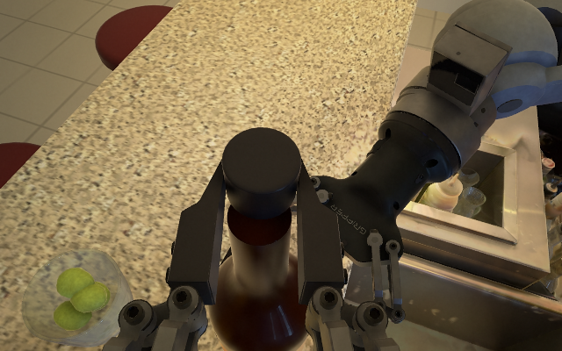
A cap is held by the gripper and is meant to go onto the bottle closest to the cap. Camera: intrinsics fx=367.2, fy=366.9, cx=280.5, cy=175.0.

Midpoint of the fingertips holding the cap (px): (262, 157)
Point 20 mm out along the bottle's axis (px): (258, 189)
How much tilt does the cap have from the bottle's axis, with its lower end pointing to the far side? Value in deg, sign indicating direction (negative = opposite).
5
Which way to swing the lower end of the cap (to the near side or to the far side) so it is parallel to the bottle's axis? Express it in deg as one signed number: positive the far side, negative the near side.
-5
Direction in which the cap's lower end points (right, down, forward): [-0.05, 0.50, 0.86]
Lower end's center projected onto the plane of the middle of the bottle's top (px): (261, 190)
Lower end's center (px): (261, 187)
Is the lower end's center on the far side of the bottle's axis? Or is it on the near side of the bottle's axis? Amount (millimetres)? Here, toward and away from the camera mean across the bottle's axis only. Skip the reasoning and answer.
12.1 mm to the far side
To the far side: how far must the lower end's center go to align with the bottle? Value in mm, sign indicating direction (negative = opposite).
-12.1
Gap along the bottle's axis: 3.0 mm
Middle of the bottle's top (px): (259, 214)
